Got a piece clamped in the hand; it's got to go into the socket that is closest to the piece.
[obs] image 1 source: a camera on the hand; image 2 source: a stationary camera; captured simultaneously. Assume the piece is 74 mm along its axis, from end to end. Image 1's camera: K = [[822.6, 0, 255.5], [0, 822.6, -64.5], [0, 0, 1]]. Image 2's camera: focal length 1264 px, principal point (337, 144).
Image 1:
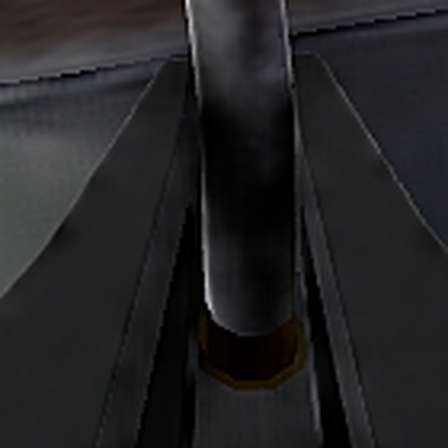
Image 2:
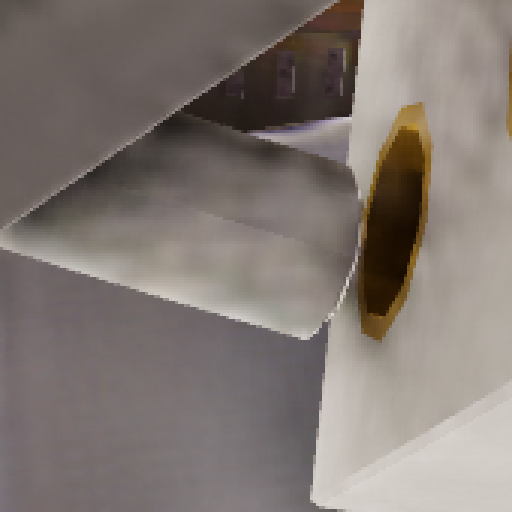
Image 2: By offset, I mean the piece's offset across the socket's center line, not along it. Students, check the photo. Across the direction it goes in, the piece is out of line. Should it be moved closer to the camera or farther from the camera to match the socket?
Closer
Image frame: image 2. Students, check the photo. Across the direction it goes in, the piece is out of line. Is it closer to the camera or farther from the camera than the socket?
Farther
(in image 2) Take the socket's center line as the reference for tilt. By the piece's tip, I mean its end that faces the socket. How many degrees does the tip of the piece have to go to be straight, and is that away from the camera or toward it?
9°, toward the camera
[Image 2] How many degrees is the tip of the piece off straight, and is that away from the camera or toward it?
9°, away from the camera
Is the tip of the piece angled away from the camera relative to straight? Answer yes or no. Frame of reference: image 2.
yes
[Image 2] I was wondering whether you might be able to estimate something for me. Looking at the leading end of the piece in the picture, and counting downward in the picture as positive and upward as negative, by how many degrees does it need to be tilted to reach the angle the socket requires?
-5°
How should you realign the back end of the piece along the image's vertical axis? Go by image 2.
Tilt it down
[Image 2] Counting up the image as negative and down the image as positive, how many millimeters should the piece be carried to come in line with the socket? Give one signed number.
-3 mm
